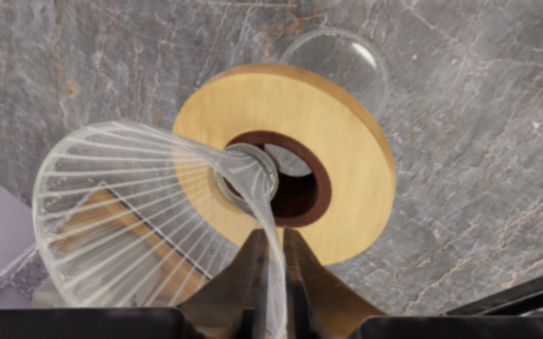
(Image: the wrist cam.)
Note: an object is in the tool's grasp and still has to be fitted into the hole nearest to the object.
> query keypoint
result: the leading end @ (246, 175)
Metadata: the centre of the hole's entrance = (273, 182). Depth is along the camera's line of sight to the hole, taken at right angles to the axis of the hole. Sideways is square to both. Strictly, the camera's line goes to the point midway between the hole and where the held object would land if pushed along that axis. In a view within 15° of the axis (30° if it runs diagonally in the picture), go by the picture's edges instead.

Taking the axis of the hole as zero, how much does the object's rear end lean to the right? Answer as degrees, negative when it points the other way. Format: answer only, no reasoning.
-6
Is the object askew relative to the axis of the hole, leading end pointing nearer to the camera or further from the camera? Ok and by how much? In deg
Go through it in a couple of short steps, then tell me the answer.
If it were straight, the object would be seen about 44° from end-on
It's seen about 33° from end-on
Its rear end leans 44 - 33 = 11° nearer to the camera, so its leading end points further from the camera
Answer: 11° further
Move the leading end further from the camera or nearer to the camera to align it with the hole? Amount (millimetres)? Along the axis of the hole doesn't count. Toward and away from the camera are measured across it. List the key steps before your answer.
Leading end at (246, 175), hole at (273, 182)
Gap along the axis ≈ 12.9 mm
Pushed straight in, it lands at (256, 161)
Its miss has a component of 9.4 px nearer to the camera
Scale that way ≈ 1.45 px/mm
Offset = 9.4 / 1.45 = 6.5 mm
Answer: 6.5 mm further
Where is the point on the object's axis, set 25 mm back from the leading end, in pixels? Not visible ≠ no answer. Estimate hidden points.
(222, 197)
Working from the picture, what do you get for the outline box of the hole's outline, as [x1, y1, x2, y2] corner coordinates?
[232, 144, 316, 217]
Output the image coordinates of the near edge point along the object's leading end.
(263, 150)
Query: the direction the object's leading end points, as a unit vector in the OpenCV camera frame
[0.35, -0.36, 0.86]
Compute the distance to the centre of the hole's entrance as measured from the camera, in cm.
22.3 cm
